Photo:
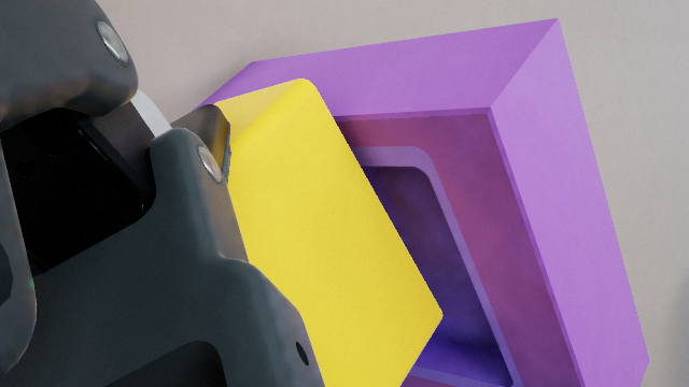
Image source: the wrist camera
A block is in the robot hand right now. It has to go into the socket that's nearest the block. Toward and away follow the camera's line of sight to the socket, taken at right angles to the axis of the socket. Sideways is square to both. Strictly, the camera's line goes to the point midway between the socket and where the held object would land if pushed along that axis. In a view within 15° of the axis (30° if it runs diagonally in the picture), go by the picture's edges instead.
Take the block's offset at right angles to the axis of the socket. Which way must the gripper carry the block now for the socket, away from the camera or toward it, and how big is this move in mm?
Away from the camera, 5.7 mm.
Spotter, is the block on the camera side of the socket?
Yes
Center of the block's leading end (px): (330, 212)
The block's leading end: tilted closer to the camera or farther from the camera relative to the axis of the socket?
Farther
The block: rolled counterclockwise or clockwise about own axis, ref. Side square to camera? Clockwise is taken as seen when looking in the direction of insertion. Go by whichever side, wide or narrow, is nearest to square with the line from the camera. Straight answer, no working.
Clockwise
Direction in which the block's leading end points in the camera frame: [0.51, -0.60, 0.61]
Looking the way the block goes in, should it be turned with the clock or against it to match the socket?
With it
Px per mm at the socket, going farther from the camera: 2.5
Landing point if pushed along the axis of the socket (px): (337, 204)
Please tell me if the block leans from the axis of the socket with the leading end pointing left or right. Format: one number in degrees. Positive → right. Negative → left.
-1
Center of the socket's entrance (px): (412, 281)
